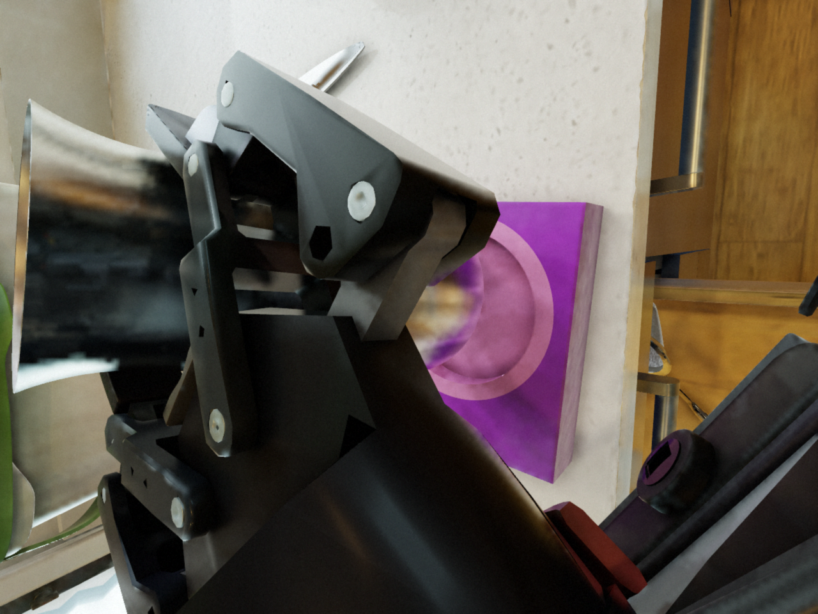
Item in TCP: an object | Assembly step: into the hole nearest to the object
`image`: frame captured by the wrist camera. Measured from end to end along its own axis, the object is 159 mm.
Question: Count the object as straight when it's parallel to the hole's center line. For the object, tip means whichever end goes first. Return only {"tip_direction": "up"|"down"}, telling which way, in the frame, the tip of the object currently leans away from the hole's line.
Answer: {"tip_direction": "down"}
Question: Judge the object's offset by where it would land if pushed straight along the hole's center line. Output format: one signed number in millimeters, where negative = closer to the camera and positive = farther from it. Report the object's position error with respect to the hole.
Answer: 4
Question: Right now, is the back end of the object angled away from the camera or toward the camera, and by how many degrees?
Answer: Away from the camera, 6 degrees
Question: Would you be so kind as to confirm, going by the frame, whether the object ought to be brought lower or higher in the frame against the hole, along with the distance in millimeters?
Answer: Lower, 12 mm
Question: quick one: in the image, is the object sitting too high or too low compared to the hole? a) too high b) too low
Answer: a
